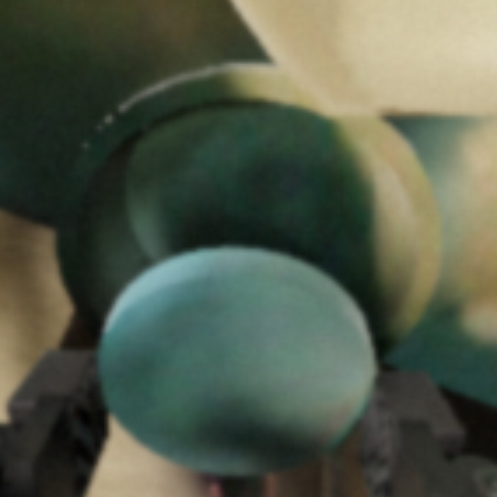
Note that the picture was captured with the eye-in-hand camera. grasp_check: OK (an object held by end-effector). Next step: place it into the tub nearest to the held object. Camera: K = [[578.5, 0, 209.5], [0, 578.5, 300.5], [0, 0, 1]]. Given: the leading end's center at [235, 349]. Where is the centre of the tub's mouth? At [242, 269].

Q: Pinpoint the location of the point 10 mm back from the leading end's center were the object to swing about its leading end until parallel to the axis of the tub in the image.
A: [232, 392]
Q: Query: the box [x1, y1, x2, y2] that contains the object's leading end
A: [111, 243, 364, 431]
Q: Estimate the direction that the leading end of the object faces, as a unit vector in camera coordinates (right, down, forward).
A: [0.07, -0.62, 0.78]
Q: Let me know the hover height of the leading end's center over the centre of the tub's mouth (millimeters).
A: 17.3 mm
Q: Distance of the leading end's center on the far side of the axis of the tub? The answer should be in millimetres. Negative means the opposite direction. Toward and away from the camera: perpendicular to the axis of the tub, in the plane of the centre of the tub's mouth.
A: 5.0
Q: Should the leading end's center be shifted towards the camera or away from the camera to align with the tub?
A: Towards
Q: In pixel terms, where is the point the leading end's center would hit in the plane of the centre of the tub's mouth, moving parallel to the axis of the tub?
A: [240, 291]
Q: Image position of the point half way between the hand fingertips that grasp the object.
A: [233, 398]
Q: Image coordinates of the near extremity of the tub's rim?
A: [255, 98]
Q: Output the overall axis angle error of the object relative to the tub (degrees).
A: 2 degrees
